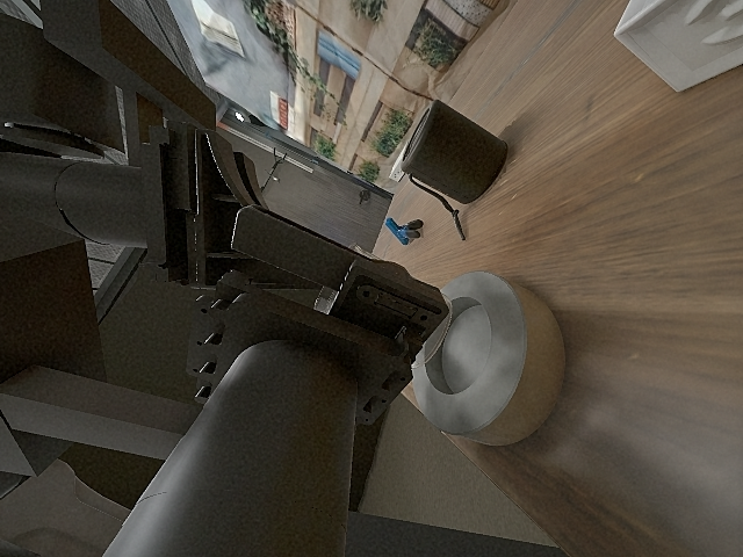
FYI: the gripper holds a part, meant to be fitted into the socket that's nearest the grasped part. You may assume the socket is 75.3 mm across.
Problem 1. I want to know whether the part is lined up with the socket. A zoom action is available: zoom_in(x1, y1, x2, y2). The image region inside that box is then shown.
zoom_in(380, 260, 550, 430)
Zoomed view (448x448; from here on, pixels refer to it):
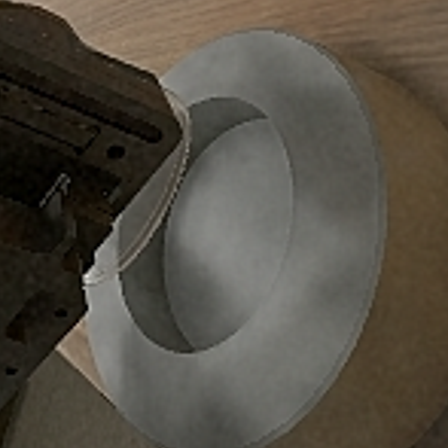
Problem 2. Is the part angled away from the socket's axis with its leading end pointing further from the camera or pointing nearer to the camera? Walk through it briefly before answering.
If it were straight, the part would be seen about 60° from end-on
It's seen about 70° from end-on
Its tail end leans 70 - 60 = 10° further from the camera, so its leading end points nearer to the camera
=> Nearer
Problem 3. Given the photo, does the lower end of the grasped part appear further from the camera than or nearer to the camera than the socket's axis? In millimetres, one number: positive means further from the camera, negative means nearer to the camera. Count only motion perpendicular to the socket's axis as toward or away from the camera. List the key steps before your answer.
Leading end at [131, 189], socket at [189, 214]
Gap along the axis ≈ 7.4 mm
Pushed straight in, it lands at [150, 196]
Its miss has a component of 42.6 px further from the camera
Scale that way ≈ 1.89 px/mm
Offset = 42.6 / 1.89 = 22.5 mm
=> 22.5
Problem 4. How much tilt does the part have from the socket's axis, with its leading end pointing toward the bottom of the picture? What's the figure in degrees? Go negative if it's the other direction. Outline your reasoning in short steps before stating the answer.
Leading end at [131, 189]
10 mm back along its center line: [105, 175]
If it were straight, that would be at [105, 179]
The difference has a component of 4.3 px toward the top of the picture
At about 3.04 px/mm, that's 4.3 / 3.04 = 1.4 mm
Its tail end leans asin(1.4 / 10) = 8° that way, so its leading end points toward the bottom of the picture
=> 8
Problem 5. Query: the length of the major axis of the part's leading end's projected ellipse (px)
204
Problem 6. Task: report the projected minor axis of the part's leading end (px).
75
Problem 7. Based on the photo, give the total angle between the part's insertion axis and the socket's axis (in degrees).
13
